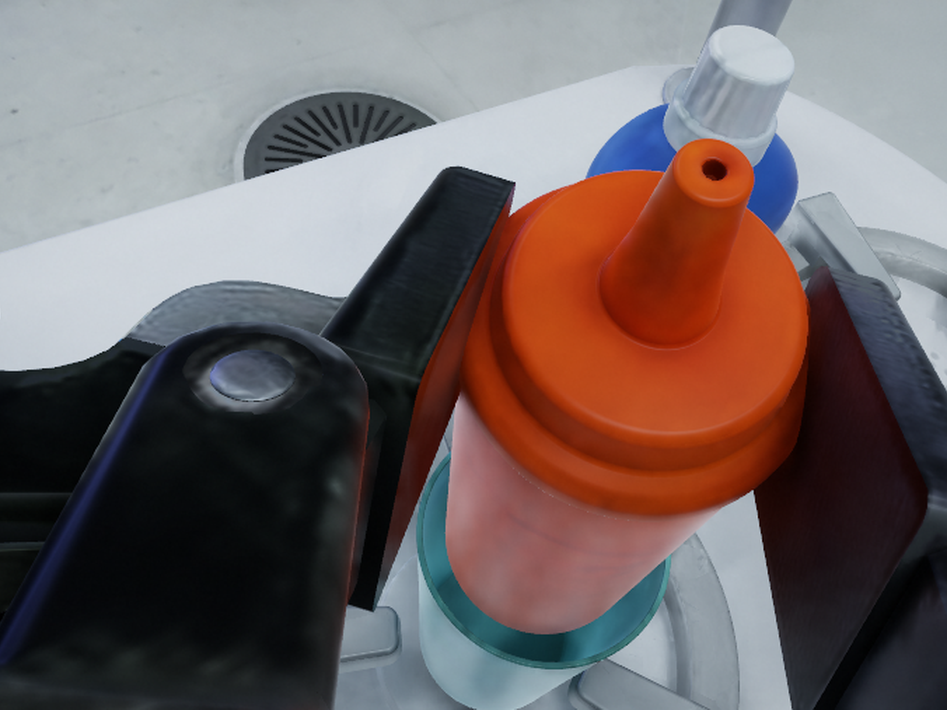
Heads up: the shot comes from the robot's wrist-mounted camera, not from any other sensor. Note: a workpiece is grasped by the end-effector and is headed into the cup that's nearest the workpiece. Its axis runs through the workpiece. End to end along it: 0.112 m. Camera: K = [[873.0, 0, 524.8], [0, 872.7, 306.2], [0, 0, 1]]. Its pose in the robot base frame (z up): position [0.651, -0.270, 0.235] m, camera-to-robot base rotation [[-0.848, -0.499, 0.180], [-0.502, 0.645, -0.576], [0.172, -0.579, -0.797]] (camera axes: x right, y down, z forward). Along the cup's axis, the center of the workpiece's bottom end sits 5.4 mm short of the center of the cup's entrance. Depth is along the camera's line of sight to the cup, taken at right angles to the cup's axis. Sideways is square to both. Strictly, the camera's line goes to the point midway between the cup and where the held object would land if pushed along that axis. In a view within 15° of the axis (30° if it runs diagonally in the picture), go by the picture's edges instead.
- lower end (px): [542, 533]
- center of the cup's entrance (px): [546, 532]
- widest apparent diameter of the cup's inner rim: 250 px
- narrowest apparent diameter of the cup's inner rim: 230 px
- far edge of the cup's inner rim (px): [594, 437]
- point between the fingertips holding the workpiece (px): [635, 304]
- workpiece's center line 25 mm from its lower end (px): [559, 496]
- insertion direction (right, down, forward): [-0.17, 0.58, 0.80]
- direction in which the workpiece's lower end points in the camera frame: [-0.09, 0.45, 0.89]
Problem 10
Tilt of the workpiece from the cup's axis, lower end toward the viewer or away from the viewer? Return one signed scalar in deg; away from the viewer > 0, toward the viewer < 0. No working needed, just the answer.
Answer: +10
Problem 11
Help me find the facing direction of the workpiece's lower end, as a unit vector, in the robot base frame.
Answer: [0.01, -0.17, -0.99]
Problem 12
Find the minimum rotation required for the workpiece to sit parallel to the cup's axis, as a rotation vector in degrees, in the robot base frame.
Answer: [10, 1, 0]
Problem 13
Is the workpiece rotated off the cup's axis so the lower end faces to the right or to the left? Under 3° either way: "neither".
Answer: neither
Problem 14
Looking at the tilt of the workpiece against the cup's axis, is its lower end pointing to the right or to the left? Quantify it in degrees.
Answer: 0°
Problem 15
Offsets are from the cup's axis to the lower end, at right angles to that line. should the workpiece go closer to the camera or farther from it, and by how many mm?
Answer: farther from the camera, 3 mm
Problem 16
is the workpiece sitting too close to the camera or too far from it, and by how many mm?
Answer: too close to the camera, 3 mm
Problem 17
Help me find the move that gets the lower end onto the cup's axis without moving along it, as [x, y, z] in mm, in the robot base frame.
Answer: [-0.5, -2.9, 0.0]
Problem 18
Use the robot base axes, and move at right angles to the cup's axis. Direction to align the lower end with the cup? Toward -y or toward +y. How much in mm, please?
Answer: 3 mm -y
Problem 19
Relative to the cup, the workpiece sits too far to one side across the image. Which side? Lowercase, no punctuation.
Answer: left
